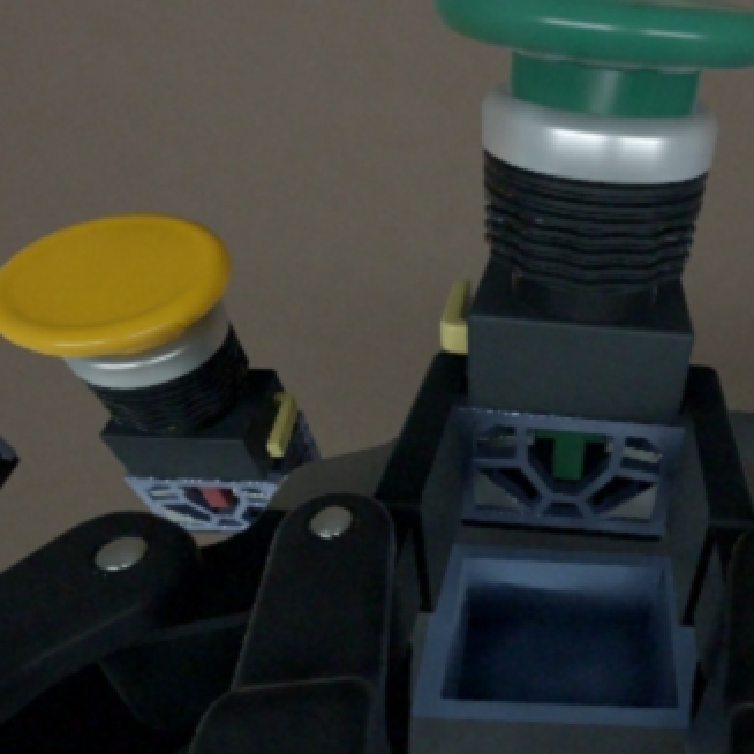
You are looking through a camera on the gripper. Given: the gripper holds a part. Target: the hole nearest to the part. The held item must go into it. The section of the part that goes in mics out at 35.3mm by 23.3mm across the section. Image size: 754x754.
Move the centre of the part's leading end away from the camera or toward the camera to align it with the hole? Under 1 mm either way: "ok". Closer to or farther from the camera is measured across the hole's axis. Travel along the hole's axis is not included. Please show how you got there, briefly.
Leading end at (563, 495), hole at (562, 627)
Gap along the axis ≈ 16.9 mm
Pushed straight in, it lands at (558, 548)
Its miss has a component of 78.1 px away from the camera
Scale that way ≈ 4.4 px/mm
Offset = 78.1 / 4.4 = 17.7 mm
=> toward
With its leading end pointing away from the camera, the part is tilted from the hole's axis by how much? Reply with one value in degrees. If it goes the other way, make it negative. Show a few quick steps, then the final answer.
If it were straight, the part would be seen about 41° from end-on
It's seen about 48° from end-on
Its rear end leans 48 - 41 = 7° away from the camera, so its leading end points toward the camera
=> -7
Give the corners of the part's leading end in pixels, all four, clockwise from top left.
(479, 451), (652, 466), (660, 545), (459, 528)
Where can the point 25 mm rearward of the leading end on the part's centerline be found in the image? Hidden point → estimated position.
(574, 381)
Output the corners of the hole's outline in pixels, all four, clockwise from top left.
(463, 557), (664, 568), (679, 709), (439, 699)
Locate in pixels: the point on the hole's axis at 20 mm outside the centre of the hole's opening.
(570, 565)
